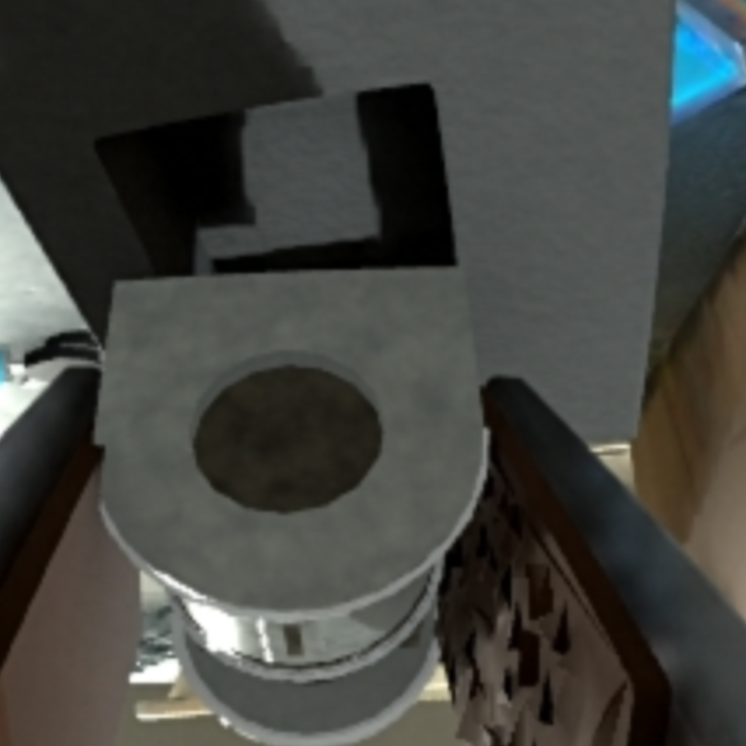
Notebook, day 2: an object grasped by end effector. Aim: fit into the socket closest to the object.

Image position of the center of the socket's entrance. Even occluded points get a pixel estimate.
(301, 254)
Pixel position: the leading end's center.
(300, 402)
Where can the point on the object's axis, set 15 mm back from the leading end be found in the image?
(300, 542)
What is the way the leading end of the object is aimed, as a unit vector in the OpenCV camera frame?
[0.02, -0.89, 0.45]
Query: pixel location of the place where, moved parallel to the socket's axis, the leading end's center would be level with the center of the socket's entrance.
(303, 256)
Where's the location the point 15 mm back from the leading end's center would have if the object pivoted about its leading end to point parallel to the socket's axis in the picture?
(296, 541)
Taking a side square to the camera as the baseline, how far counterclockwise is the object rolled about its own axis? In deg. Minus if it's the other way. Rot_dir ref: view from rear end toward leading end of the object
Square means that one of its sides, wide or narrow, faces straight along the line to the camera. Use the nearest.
3
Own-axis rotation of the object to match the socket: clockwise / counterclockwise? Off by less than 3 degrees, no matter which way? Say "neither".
counterclockwise
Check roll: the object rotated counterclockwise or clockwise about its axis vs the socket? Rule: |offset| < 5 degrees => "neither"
clockwise
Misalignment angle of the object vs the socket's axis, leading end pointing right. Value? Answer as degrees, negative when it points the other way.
-1
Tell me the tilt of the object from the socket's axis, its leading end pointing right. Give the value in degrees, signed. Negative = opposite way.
-1
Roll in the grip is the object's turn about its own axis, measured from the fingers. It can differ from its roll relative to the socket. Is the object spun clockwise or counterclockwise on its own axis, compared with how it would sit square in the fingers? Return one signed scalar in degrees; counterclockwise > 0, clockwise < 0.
5
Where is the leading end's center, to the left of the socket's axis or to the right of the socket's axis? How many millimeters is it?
0 mm
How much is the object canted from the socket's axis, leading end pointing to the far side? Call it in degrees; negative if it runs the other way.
-1
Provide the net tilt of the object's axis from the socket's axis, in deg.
2
